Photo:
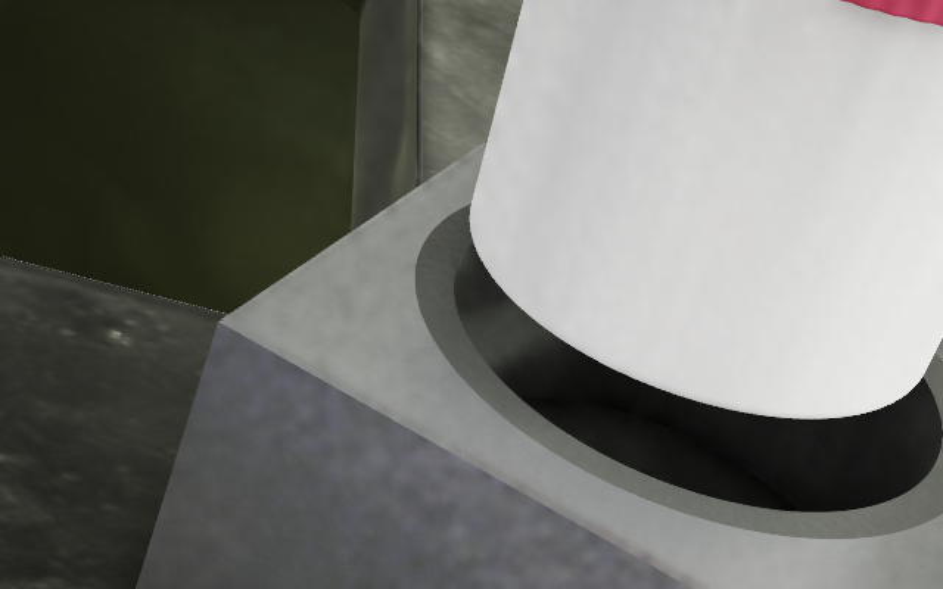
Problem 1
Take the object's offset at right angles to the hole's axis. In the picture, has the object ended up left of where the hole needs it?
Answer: Yes

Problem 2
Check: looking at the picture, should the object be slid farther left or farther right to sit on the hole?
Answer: Farther right

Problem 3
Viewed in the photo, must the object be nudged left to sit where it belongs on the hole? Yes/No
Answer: No

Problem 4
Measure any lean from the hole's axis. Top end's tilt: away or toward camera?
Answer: away

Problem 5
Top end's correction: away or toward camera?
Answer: toward

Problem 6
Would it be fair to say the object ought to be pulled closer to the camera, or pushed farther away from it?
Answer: pulled
